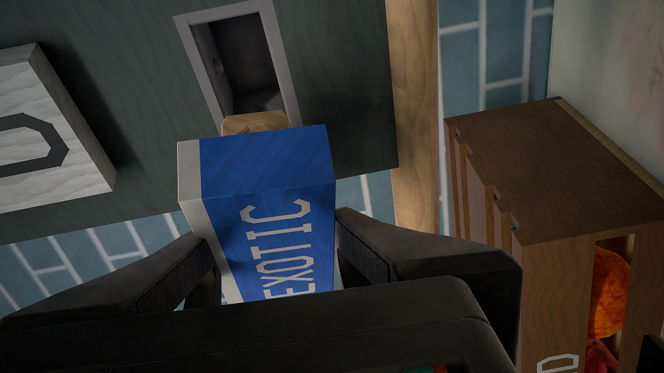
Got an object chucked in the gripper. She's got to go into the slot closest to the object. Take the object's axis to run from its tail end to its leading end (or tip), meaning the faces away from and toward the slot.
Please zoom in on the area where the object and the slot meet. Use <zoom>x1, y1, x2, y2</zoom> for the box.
<zoom>50, 0, 400, 350</zoom>
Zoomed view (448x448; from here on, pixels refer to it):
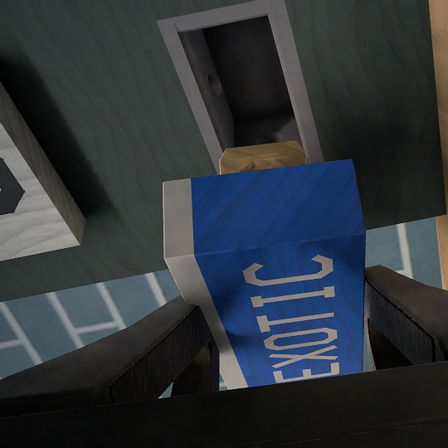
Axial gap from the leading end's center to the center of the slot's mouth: 18.5 mm
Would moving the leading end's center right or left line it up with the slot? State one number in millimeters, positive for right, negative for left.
-3.8
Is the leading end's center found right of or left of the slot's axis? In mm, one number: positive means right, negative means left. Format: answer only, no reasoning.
3.8
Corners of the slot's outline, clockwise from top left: (179, 33), (269, 14), (308, 158), (232, 174)
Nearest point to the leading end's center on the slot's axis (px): (251, 149)
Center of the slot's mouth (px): (249, 101)
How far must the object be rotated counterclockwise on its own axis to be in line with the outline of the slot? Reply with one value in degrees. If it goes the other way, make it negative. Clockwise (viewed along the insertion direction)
6.9
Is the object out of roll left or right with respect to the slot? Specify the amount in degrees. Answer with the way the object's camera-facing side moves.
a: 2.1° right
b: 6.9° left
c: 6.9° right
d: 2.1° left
c
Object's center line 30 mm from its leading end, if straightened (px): (276, 288)
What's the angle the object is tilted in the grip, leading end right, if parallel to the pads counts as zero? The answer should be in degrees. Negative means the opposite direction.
-0.1
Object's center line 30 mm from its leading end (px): (282, 306)
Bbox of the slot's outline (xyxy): [179, 14, 308, 174]
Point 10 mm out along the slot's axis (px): (250, 126)
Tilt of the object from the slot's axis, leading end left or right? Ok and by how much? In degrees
Left, 2.3°
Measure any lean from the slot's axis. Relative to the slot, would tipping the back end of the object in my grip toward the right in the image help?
No
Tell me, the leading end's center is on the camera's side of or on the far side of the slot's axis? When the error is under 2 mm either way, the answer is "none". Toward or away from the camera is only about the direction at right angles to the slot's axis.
Far side
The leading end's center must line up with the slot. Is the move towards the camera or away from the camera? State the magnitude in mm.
Towards, 12.9 mm
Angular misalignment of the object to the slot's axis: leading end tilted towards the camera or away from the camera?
Towards
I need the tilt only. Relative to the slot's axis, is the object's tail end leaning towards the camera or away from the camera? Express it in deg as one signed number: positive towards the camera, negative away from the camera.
-13.5
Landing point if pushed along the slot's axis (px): (267, 143)
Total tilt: 13.7°
